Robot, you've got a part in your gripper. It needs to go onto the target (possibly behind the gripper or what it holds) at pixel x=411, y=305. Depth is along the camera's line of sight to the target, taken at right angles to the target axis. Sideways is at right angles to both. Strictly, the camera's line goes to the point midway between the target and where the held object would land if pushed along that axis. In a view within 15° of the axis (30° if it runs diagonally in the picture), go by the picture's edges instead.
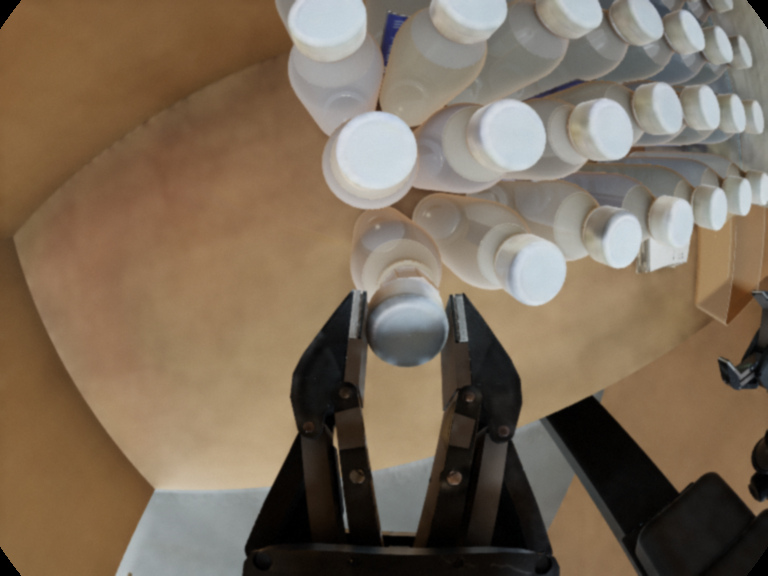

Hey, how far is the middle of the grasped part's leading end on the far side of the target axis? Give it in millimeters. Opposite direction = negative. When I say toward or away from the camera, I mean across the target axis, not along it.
+0.9
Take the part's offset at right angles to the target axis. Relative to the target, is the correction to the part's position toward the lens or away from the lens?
Toward the lens
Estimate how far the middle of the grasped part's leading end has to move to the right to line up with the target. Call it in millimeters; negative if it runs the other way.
+3.5
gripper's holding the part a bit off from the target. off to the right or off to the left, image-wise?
to the left
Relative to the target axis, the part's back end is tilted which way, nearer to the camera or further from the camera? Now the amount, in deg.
1° further
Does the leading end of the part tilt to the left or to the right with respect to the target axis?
right
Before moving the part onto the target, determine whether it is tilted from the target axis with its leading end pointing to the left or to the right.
right
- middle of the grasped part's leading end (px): (405, 313)
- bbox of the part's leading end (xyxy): [367, 277, 443, 346]
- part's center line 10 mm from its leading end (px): (406, 325)
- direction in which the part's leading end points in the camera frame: [0.02, -0.37, 0.93]
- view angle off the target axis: 24°
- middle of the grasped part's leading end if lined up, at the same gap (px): (412, 308)
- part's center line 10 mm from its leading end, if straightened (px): (409, 323)
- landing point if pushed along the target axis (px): (404, 309)
